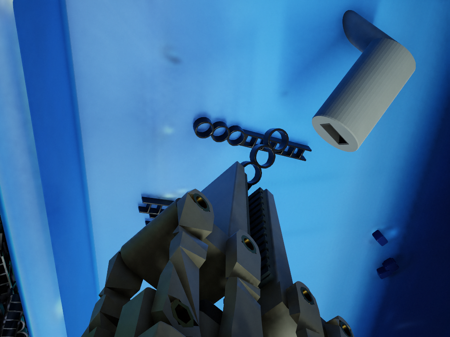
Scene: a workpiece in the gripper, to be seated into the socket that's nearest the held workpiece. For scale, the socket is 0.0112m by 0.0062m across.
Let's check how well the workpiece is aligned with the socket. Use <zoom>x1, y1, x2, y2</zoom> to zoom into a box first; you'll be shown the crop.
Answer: <zoom>220, 40, 380, 200</zoom>
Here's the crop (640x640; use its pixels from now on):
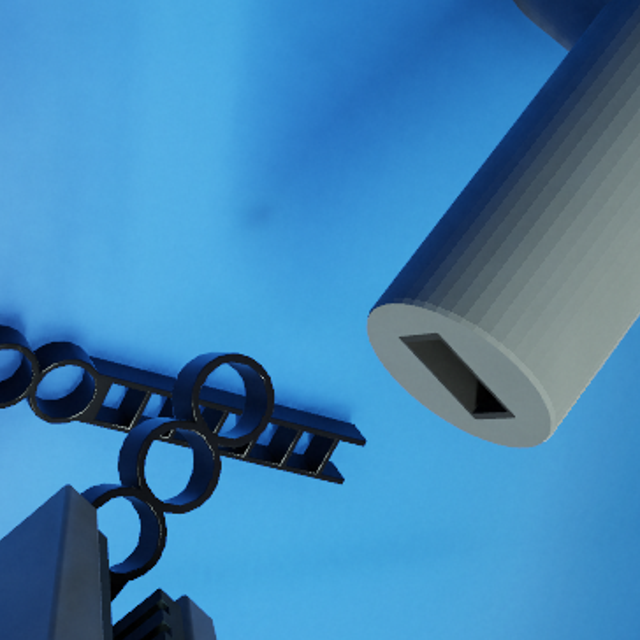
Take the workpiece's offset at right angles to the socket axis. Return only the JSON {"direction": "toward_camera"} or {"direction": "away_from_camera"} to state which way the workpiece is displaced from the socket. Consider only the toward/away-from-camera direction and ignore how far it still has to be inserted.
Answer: {"direction": "away_from_camera"}
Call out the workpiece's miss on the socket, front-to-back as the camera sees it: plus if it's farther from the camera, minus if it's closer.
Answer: +3 mm
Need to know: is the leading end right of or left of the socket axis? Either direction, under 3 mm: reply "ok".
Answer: Left
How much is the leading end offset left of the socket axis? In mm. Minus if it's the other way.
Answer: 18
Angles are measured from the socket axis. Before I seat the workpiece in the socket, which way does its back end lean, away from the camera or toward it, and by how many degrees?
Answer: Away from the camera, by 4.1 degrees.
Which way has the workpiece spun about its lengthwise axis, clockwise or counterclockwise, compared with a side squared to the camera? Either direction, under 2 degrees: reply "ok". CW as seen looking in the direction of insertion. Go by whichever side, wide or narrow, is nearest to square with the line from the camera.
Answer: Clockwise
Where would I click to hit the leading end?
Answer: (251, 364)
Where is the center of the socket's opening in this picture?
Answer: (456, 377)
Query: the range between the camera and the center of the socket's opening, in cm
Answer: 22.2 cm
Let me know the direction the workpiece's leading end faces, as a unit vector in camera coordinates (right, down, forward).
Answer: [0.63, -0.76, 0.17]
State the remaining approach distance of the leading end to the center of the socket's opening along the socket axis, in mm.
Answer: 11 mm
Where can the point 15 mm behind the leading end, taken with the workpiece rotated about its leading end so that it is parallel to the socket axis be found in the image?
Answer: (167, 472)
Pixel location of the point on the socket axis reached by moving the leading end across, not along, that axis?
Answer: (395, 459)
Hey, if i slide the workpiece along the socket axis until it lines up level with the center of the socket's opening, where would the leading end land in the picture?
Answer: (314, 284)
